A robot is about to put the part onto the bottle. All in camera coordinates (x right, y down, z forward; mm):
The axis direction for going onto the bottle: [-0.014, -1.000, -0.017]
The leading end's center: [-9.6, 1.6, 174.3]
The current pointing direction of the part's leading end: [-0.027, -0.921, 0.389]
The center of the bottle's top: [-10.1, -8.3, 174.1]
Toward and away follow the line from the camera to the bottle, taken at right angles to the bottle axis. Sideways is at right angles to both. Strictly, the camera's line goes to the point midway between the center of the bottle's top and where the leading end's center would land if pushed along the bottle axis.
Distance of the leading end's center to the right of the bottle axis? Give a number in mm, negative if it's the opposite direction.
0.4

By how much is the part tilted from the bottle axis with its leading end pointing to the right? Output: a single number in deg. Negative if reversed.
0

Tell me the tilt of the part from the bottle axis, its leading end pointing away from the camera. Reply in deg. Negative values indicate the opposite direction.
24
